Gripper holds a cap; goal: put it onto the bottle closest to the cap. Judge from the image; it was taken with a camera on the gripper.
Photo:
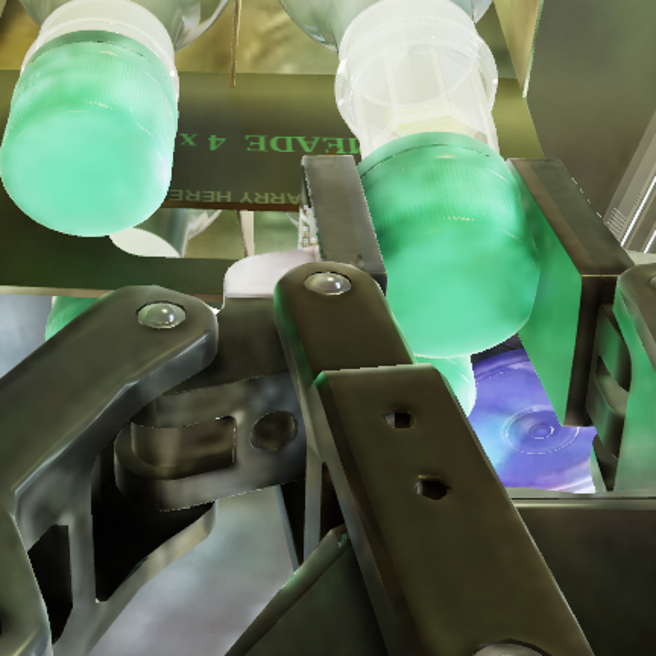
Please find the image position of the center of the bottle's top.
[431, 163]
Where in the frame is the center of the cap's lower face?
[427, 198]
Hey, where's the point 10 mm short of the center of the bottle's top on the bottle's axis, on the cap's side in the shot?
[441, 209]
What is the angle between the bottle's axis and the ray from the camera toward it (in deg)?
40
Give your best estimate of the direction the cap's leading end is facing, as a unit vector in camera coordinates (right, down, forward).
[0.02, -0.59, 0.81]
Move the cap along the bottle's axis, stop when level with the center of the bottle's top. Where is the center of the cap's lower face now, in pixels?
[425, 189]
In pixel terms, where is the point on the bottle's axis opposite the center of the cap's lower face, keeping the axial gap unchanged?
[433, 173]
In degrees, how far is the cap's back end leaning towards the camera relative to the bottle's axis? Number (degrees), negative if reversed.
+1
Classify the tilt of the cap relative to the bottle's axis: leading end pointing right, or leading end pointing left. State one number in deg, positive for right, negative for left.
-1
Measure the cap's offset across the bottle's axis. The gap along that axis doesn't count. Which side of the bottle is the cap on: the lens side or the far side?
the far side
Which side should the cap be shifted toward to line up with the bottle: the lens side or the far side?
the lens side
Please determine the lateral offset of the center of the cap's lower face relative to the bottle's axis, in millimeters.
4.9
